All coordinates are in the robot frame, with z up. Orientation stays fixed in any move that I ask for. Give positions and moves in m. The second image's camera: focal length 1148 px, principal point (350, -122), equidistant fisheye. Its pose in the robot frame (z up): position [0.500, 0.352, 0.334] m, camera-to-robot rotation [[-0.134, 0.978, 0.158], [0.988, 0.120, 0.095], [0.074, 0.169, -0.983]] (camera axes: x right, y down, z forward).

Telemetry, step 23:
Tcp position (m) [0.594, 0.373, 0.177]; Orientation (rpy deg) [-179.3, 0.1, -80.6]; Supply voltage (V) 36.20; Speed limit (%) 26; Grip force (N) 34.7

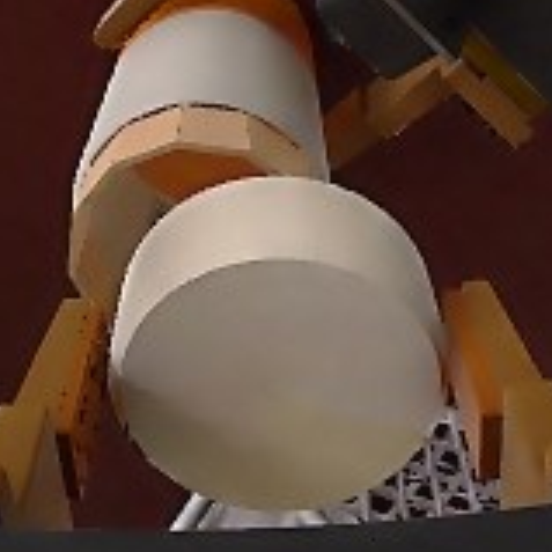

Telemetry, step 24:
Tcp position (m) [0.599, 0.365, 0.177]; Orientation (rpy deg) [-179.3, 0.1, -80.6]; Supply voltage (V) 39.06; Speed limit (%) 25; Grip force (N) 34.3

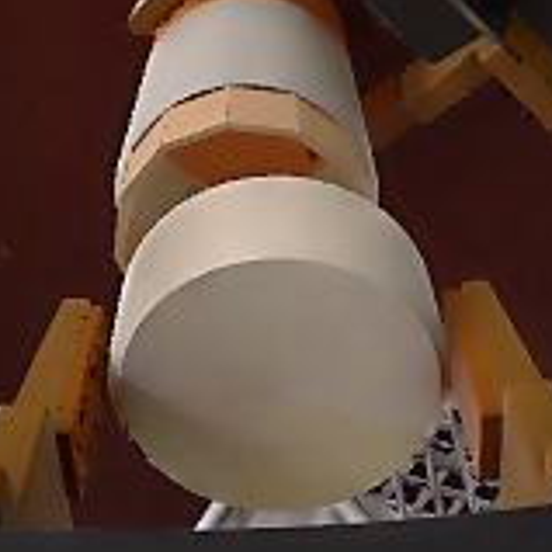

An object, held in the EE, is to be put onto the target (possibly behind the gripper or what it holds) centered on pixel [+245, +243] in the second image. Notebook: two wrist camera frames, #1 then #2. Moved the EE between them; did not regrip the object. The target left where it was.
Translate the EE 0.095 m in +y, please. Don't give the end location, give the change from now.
[0.000, 0.095, 0.000]
